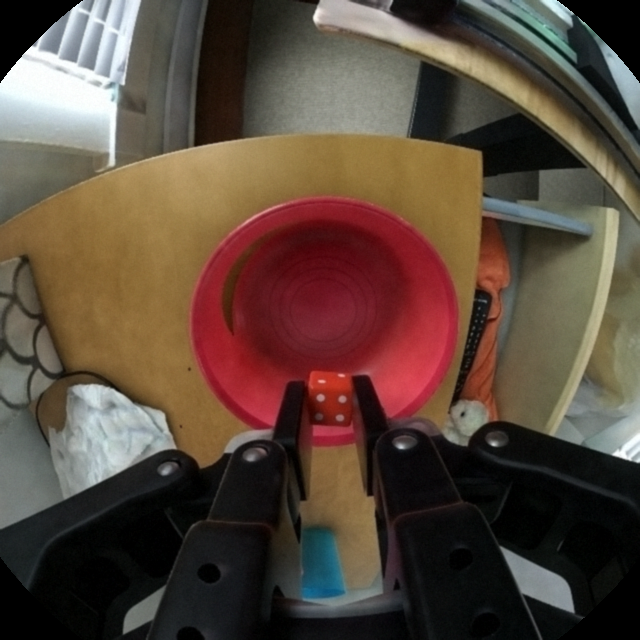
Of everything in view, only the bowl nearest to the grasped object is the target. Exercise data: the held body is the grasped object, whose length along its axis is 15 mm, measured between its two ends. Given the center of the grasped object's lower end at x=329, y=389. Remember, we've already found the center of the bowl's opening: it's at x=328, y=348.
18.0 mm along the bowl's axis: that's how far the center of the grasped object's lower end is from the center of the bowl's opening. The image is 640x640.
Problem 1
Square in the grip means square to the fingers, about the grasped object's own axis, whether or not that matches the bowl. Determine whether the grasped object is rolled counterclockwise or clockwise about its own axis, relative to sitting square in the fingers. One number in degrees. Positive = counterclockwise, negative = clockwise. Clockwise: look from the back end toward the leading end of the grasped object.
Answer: -10
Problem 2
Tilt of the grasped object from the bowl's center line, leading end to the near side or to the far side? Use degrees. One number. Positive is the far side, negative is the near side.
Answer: 13
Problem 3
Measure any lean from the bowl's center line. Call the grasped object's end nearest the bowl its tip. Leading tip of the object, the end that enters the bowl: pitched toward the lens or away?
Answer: Away
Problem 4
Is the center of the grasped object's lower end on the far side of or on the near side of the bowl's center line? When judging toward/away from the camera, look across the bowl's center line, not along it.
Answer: Far side
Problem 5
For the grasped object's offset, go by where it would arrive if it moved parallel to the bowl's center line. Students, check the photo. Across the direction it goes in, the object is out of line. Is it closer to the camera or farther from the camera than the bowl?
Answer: Farther
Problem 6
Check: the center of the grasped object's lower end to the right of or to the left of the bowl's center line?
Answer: Left
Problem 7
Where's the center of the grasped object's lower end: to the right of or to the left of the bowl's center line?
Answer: Left
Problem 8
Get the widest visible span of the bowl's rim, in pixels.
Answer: 260 px
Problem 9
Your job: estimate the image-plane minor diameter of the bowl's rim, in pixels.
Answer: 239 px
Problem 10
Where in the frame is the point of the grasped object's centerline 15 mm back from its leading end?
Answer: x=330, y=407
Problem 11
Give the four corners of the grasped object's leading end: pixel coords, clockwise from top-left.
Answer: x=310, y=369, x=351, y=372, x=347, y=408, x=308, y=406
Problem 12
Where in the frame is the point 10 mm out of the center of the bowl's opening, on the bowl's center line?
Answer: x=329, y=360
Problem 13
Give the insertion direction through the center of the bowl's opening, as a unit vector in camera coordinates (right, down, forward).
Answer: [-0.03, -0.38, 0.93]
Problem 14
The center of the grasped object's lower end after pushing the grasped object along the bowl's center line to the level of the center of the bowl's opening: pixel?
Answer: x=327, y=364
